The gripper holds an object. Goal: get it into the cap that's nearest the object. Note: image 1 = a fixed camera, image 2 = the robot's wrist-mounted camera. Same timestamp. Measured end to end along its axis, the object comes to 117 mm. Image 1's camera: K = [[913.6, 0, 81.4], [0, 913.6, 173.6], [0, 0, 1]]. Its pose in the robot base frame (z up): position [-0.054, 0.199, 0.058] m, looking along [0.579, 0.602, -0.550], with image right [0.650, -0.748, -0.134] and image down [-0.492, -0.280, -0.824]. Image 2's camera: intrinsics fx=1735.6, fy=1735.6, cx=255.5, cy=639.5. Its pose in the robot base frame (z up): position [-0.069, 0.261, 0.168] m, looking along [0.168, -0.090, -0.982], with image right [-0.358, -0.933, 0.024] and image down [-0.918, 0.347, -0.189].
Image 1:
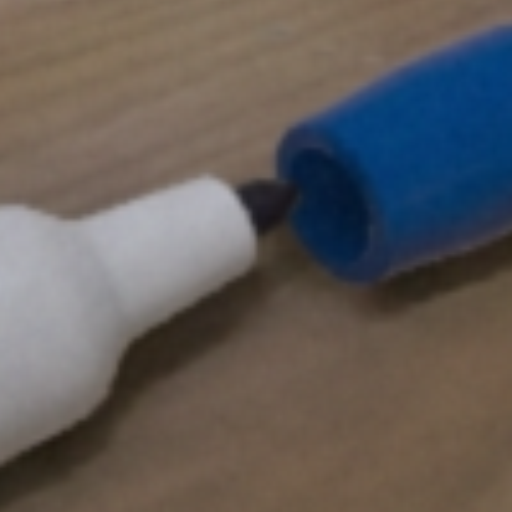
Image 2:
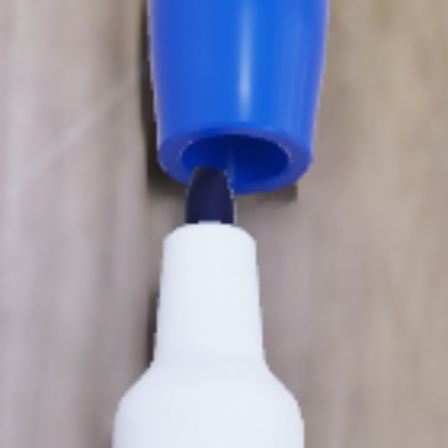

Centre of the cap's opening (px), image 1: (326, 205)
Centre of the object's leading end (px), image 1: (304, 188)
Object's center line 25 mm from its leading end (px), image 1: (57, 303)
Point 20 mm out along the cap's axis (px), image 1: (126, 295)
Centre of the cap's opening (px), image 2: (235, 161)
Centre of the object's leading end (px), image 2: (204, 160)
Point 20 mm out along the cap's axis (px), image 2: (230, 354)
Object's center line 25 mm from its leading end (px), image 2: (203, 403)
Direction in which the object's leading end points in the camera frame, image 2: [0.00, -0.98, 0.18]
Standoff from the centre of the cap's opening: 0 mm
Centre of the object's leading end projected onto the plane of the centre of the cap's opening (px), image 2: (204, 160)
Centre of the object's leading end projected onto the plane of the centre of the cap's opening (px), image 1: (304, 188)

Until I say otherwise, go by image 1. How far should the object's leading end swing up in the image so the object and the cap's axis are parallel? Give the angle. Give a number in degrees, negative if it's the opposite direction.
-1

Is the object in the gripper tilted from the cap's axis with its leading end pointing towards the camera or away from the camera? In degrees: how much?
0°

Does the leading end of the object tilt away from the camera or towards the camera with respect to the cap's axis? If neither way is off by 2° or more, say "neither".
neither

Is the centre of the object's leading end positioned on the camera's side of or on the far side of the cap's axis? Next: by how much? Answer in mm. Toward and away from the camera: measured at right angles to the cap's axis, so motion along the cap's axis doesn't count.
Far side, 2 mm

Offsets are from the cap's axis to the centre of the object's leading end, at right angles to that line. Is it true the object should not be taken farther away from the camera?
Yes
